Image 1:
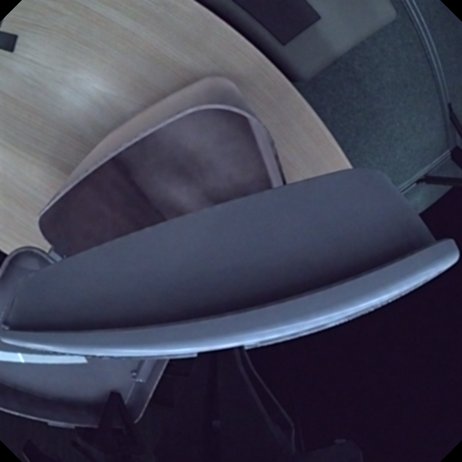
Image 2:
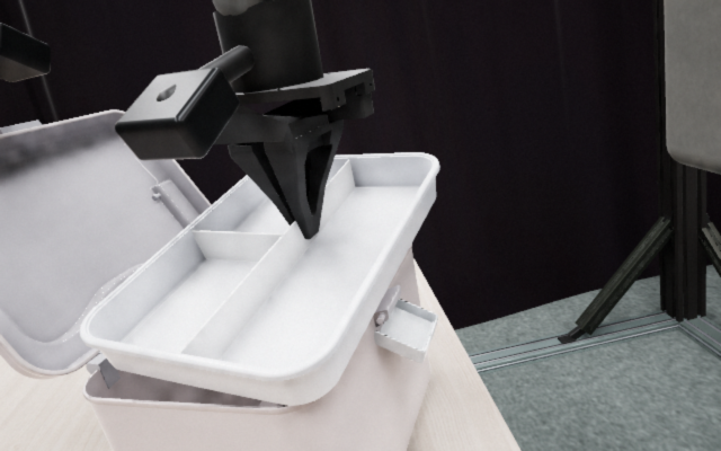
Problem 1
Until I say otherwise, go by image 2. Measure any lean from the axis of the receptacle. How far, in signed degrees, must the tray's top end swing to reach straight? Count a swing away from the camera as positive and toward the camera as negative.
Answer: +11°
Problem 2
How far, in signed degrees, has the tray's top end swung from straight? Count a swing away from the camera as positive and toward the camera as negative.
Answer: -11°
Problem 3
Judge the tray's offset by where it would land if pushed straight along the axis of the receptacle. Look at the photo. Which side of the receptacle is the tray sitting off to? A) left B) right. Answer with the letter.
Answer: B
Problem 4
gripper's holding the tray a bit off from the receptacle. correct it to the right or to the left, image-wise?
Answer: to the left
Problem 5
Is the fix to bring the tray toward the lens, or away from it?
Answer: Away from the lens, 13.0 mm.
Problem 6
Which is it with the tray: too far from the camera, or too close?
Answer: Too close to the camera, 13.0 mm.
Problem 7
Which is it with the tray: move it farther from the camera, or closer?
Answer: Move it farther from the camera, 13.0 mm.
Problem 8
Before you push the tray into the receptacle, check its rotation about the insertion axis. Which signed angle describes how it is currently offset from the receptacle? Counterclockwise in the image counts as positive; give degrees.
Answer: -6°
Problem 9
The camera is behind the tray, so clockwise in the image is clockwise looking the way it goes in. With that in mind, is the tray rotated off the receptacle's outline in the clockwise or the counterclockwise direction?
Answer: It's rotated off in the clockwise direction.
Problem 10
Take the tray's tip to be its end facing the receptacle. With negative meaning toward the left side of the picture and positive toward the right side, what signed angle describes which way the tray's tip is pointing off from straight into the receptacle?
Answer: +4°
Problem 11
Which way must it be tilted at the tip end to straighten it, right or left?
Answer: left
